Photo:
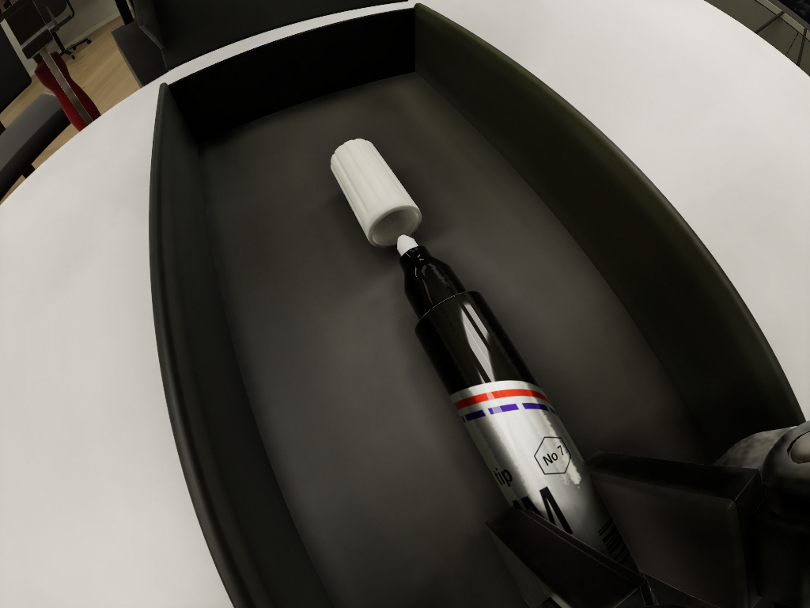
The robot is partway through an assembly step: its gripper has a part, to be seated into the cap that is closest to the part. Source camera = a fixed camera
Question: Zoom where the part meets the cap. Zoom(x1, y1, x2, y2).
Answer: zoom(290, 180, 480, 370)
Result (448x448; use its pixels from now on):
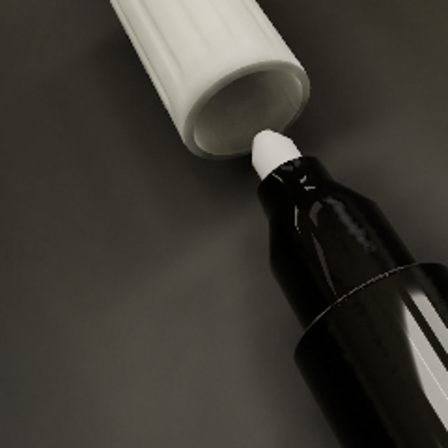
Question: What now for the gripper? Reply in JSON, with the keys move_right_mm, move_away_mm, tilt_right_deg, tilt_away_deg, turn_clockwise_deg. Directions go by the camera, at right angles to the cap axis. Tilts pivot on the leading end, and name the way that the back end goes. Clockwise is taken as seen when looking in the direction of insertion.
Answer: {"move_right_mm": 0.0, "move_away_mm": 1.5, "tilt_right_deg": -1, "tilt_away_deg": 0, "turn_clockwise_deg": 0}
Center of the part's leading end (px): (260, 133)
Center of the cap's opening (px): (248, 113)
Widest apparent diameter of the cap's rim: 120 px
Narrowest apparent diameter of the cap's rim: 69 px
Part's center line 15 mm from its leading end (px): (338, 259)
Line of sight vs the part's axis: 56.5°
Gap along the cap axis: 4 mm
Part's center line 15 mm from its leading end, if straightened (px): (336, 260)
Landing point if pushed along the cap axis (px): (243, 106)
